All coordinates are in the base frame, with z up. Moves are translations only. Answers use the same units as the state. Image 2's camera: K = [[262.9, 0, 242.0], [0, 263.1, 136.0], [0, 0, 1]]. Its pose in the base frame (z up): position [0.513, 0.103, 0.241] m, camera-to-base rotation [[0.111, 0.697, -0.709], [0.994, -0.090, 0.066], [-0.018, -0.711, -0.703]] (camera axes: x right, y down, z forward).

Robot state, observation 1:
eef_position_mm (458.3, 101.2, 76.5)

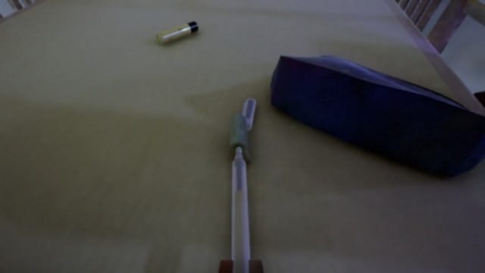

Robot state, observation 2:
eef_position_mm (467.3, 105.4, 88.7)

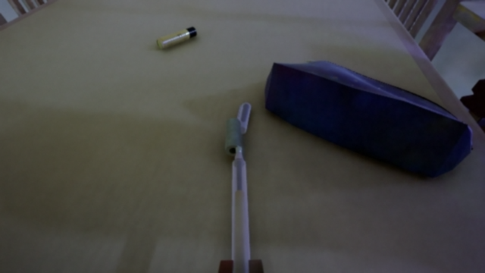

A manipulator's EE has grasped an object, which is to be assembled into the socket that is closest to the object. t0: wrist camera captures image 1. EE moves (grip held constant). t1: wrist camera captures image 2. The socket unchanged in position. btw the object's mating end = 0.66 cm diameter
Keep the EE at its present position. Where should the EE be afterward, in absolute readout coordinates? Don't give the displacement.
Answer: (467.3, 105.4, 88.7)
